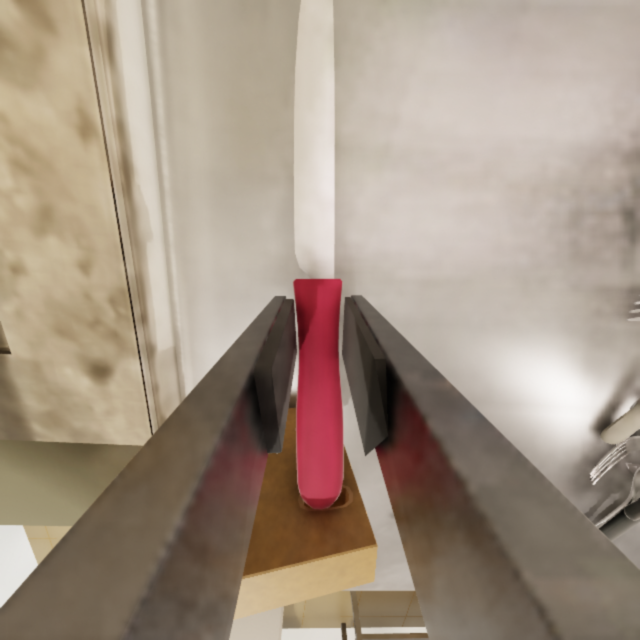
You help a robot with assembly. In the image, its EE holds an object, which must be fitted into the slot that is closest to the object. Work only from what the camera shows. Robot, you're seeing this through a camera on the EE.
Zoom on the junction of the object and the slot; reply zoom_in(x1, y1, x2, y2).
zoom_in(230, 400, 430, 600)
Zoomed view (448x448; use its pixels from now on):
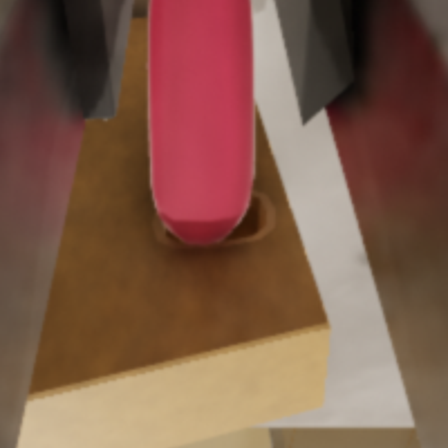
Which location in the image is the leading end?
(203, 233)
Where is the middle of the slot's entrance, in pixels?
(214, 216)
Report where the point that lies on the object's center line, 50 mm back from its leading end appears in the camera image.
(201, 9)
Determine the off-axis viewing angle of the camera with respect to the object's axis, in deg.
36.6 degrees
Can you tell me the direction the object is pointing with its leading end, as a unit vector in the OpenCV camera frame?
[0.01, 0.98, 0.18]
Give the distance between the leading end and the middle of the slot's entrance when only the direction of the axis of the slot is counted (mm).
1.0 mm
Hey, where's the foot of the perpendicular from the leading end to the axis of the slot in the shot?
(214, 213)
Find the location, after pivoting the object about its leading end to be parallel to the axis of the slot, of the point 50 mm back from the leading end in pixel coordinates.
(202, 22)
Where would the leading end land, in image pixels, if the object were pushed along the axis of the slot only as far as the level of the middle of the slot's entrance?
(203, 237)
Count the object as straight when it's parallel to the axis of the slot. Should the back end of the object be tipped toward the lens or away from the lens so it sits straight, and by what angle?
Toward the lens, 4.2°
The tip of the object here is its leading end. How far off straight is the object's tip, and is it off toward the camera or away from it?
4.2°, toward the camera
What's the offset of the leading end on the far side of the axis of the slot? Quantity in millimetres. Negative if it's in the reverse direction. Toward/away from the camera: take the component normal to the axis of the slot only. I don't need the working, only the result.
-3.7
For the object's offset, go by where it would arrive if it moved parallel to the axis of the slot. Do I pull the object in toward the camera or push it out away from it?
Push it out away from the camera, 3.7 mm.
